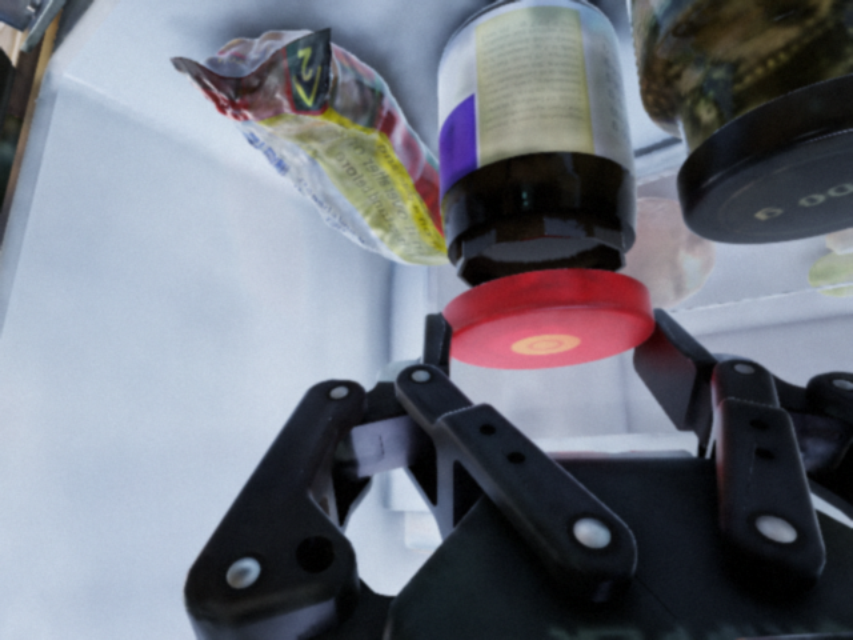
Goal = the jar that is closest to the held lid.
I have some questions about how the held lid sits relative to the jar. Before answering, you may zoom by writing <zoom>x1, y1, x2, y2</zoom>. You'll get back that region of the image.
<zoom>300, 100, 680, 480</zoom>
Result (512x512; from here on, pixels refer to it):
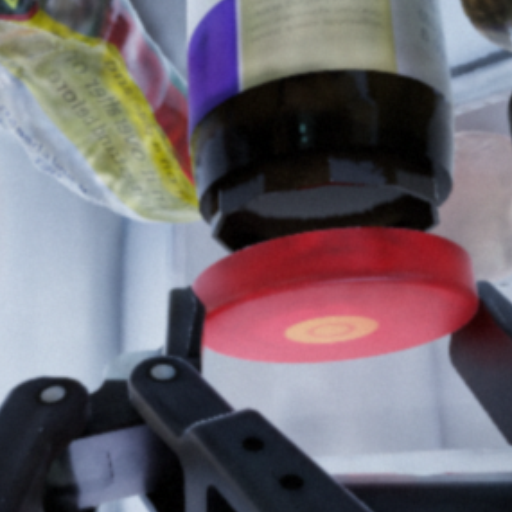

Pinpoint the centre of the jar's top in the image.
[323, 230]

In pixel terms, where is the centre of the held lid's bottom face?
[325, 285]

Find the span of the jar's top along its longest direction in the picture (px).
228 px

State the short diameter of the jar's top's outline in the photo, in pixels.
80 px

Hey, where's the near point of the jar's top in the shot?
[319, 183]

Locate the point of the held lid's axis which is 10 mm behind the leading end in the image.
[330, 326]

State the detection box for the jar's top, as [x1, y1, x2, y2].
[213, 183, 439, 264]

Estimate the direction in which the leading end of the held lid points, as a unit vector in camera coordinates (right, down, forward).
[-0.03, -0.94, 0.34]

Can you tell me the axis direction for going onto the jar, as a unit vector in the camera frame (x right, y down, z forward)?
[0.00, -0.96, 0.27]

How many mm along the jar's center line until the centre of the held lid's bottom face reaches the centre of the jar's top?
18 mm

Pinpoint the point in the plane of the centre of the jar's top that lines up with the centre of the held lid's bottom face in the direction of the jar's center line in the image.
[320, 213]

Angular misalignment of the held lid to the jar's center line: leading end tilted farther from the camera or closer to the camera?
Farther

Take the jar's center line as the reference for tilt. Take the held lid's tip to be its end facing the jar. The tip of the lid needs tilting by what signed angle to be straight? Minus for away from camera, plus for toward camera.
+4°

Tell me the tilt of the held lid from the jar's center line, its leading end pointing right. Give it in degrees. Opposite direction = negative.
-2

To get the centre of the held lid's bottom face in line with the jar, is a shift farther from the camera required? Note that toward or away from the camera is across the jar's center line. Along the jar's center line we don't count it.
Yes

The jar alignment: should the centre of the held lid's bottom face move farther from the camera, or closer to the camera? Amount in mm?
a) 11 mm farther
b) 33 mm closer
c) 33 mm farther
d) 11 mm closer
a
